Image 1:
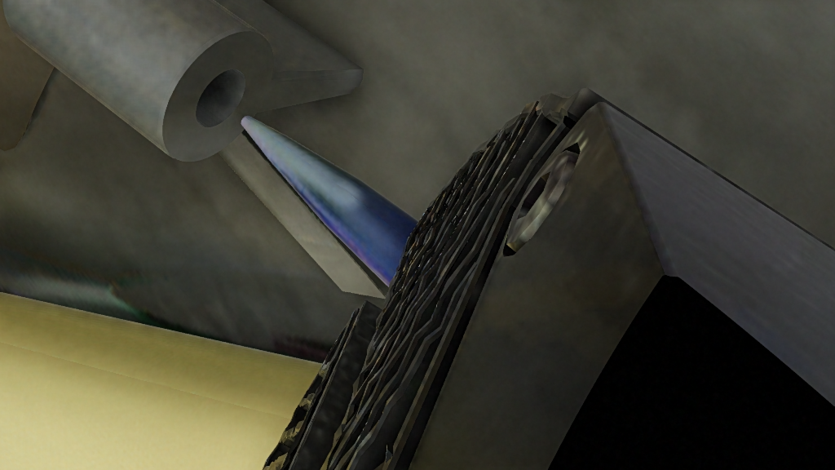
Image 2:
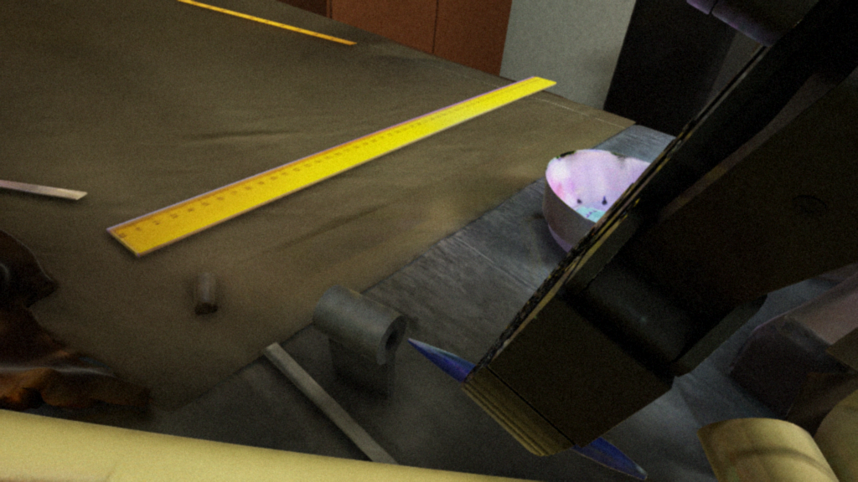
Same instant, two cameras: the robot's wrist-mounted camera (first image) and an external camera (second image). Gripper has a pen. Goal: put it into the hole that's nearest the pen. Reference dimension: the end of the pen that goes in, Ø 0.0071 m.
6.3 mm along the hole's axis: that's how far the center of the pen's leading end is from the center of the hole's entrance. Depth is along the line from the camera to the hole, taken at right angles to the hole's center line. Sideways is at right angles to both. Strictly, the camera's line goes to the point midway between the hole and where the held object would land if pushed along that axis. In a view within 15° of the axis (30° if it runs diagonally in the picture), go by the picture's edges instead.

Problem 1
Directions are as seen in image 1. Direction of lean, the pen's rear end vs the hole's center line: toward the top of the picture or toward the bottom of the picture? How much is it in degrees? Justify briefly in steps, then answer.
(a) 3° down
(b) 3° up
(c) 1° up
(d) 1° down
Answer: Leading end at (244, 119)
20 mm back along its center line: (360, 217)
If it were straight, that would be at (366, 209)
The difference has a component of 10.0 px toward the bottom of the picture
At about 8.34 px/mm, that's 10.0 / 8.34 = 1.2 mm
Its rear end leans asin(1.2 / 20) = 3° that way, so its leading end points toward the top of the picture
Answer: a
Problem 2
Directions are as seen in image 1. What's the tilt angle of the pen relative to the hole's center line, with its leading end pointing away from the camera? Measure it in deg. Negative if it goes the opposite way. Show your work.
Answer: Leading end at (244, 119)
20 mm back along its center line: (360, 217)
If it were straight, that would be at (366, 209)
The difference has a component of 1.0 px further from the camera
At about 2.57 px/mm, that's 1.0 / 2.57 = 0.4 mm
Its rear end leans asin(0.4 / 20) = 1° that way, so its leading end points nearer to the camera
Answer: -1
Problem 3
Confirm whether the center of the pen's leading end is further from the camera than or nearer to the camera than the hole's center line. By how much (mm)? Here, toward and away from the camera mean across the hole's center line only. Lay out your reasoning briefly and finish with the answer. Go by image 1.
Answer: Image 1: leading end at (244, 119), hole at (221, 98)
Image 2: leading end at (408, 339), hole at (392, 340)
Let g be the gap along the axis, d the offset away from image 1's camera, and s the offset downward in image 1
s ≈ 0.4 mm
In image 1 it looks 3.7 mm out along the axis: 0.86 g + 0.52 d = 3.7
In image 2 it looks -2.8 mm across the axis (down is positive): 0.87 d + 0.49 s = -2.8
Solving: g = 6.4 mm, d = -3.4 mm
Answer: 3.4 mm nearer
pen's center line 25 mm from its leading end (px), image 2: (466, 373)
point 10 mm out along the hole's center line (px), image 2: (414, 351)
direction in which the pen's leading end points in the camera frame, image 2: [-0.82, -0.38, 0.42]
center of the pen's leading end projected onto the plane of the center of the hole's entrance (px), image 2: (393, 332)
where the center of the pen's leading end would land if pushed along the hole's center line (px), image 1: (208, 92)
